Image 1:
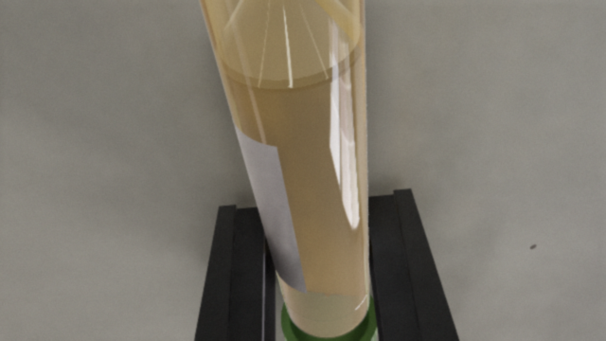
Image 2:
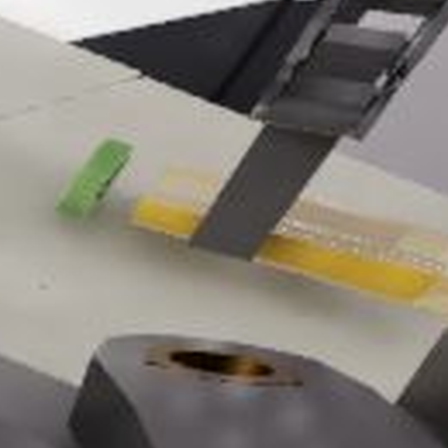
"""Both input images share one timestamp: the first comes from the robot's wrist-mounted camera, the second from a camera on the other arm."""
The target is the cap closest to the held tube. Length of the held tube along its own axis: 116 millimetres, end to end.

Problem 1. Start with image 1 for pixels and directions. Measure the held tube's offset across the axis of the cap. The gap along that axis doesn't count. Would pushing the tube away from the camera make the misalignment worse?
No
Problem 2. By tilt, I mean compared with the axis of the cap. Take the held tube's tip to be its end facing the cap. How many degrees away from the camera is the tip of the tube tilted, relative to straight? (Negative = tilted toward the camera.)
4.3°
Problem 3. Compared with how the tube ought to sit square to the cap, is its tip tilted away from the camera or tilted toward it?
Away from the camera
